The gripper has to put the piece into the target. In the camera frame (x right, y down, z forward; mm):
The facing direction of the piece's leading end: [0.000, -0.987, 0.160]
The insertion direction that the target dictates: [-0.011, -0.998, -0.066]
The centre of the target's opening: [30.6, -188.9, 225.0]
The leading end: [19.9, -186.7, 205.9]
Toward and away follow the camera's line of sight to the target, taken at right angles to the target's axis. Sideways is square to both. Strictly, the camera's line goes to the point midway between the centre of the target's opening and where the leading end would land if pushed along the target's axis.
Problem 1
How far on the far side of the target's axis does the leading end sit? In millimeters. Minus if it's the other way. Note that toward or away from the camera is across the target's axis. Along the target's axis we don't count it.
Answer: -20
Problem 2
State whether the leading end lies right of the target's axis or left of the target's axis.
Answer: Left
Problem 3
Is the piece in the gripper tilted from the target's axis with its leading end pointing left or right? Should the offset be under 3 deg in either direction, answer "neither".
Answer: neither
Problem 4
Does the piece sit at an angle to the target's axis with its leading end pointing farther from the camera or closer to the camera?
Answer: Farther
